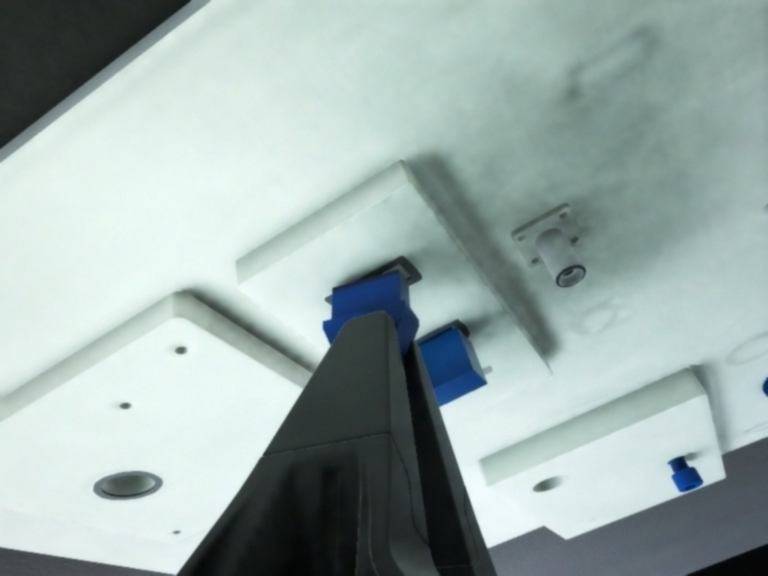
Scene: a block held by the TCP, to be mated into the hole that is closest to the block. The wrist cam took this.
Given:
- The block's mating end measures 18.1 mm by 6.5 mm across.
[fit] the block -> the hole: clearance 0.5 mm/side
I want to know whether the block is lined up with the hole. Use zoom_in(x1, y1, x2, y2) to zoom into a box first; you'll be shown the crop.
zoom_in(300, 190, 480, 370)
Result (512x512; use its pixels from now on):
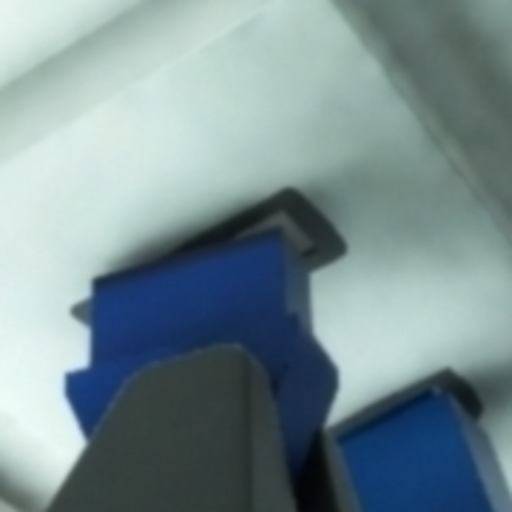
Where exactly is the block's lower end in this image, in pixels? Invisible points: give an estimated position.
(200, 272)
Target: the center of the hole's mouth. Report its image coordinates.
(212, 279)
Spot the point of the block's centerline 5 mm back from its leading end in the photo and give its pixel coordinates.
(200, 319)
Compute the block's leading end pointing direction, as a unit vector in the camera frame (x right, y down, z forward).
[-0.03, -0.81, 0.58]
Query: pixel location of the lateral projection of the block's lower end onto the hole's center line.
(219, 306)
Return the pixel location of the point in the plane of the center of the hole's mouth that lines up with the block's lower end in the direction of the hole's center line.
(192, 245)
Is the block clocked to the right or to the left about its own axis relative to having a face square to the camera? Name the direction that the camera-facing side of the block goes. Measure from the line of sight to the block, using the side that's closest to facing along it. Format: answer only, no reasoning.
left
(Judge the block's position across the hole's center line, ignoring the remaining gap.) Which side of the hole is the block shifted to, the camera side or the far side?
The camera side, 5 mm.
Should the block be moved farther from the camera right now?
Yes
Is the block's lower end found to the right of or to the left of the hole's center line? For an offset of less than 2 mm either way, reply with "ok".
ok
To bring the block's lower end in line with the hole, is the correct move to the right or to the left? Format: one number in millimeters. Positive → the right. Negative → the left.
1
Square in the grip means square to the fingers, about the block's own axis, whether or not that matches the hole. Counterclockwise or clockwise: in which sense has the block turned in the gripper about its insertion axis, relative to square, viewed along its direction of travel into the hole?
Clockwise
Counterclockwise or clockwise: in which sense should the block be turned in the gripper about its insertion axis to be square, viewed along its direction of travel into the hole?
Counterclockwise
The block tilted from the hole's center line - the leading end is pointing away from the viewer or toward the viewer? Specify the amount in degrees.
toward, 3 deg
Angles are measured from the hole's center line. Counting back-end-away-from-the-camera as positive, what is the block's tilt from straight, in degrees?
3 degrees
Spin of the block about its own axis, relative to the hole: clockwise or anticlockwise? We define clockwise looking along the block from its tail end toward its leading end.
clockwise
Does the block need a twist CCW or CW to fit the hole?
It needs a 6° twist CCW.
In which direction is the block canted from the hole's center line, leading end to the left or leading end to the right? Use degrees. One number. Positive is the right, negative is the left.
12
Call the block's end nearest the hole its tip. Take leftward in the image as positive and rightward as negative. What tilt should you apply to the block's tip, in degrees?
12°
